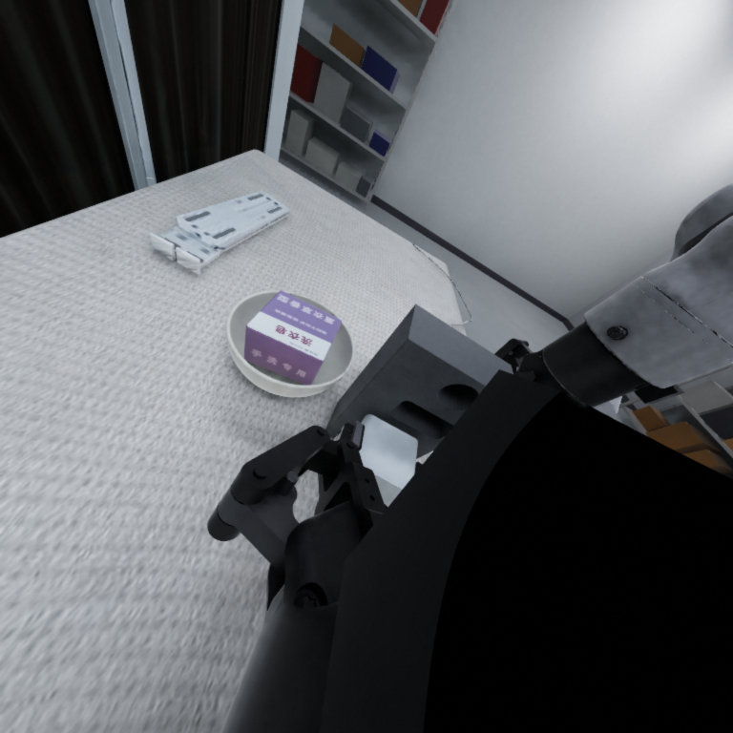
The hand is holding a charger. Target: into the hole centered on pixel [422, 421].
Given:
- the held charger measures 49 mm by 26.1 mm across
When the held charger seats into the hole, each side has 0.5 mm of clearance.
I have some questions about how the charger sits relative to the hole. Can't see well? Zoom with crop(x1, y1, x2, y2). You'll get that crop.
crop(290, 320, 510, 540)
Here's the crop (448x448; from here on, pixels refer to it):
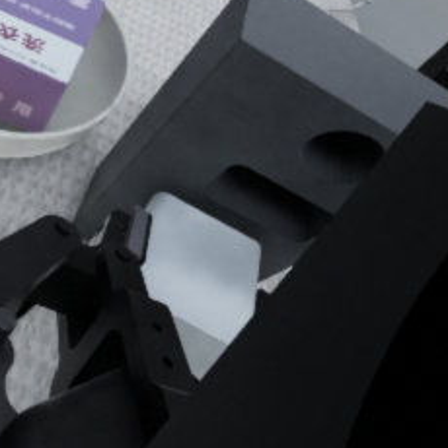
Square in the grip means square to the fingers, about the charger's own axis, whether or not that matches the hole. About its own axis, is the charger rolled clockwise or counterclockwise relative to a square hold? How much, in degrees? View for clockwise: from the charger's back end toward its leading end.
7° counterclockwise
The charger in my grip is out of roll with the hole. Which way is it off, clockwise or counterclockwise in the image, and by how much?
Counterclockwise, by 7°.
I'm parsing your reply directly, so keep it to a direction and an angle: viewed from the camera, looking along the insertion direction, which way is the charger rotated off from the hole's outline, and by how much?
counterclockwise 7°
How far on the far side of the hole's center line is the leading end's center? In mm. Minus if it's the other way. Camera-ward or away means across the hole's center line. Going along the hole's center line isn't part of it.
+17.1
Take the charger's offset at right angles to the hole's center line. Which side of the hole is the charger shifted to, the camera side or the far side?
The far side, 17.1 mm.
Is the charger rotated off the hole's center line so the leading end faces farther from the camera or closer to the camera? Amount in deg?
15° farther
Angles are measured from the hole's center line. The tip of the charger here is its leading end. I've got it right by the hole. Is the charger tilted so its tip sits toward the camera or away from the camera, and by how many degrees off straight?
Tip away from the camera, 15°
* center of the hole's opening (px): [269, 206]
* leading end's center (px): [197, 235]
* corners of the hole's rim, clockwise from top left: [198, 191], [236, 160], [345, 221], [298, 245]
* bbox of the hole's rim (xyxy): [198, 160, 345, 245]
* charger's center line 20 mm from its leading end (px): [187, 272]
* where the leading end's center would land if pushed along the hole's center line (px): [202, 216]
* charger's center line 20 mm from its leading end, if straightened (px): [188, 280]
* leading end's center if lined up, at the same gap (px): [267, 226]
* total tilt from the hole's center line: 15°
